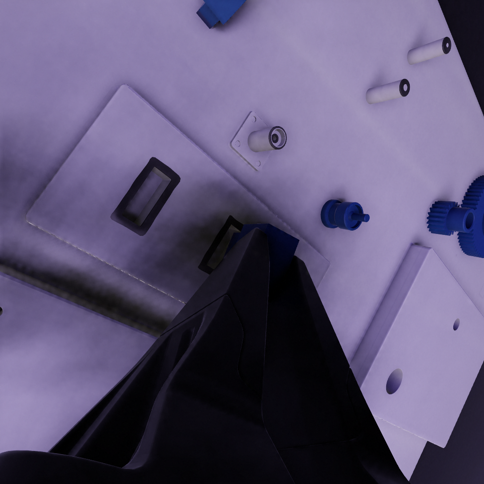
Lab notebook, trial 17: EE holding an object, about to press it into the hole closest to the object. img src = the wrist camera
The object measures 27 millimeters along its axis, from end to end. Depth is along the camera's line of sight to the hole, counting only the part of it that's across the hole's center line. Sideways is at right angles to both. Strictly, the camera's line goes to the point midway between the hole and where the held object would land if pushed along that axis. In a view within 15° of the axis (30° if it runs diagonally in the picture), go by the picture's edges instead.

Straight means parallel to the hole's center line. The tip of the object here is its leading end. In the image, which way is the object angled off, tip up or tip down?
Tip down

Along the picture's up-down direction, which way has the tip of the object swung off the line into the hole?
Downward

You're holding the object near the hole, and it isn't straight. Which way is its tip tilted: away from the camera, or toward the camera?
away

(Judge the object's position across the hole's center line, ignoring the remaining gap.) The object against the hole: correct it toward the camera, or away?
away

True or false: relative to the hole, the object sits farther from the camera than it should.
False

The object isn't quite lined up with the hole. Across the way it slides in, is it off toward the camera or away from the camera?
toward

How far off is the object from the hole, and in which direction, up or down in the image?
1.7 mm down

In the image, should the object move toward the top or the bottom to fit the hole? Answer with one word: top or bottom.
top
